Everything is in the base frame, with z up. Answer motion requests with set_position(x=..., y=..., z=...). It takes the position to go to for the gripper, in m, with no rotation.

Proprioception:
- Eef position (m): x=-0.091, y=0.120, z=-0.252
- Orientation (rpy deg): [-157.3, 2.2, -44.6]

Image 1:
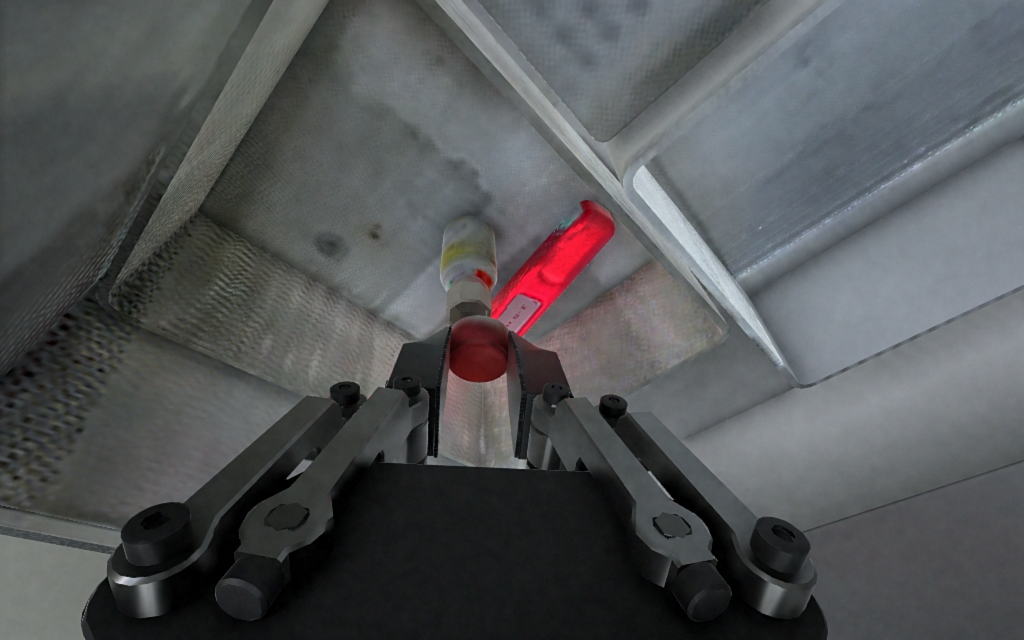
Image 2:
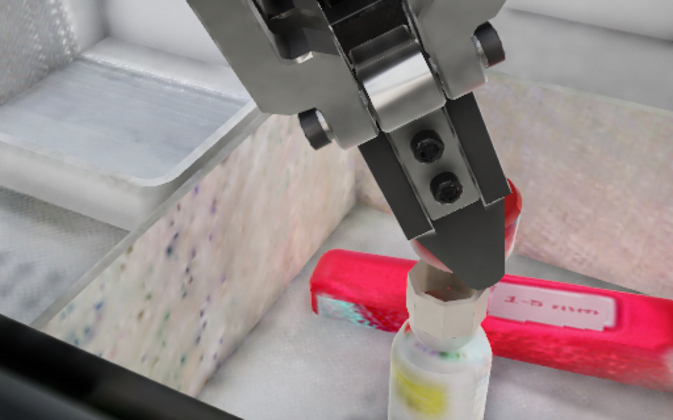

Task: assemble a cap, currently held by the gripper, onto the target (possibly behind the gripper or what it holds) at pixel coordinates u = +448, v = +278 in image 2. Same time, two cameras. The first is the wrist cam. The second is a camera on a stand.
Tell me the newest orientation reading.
[-157.3, 2.2, -44.6]

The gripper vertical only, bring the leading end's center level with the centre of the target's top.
set_position(x=-0.091, y=0.120, z=-0.259)
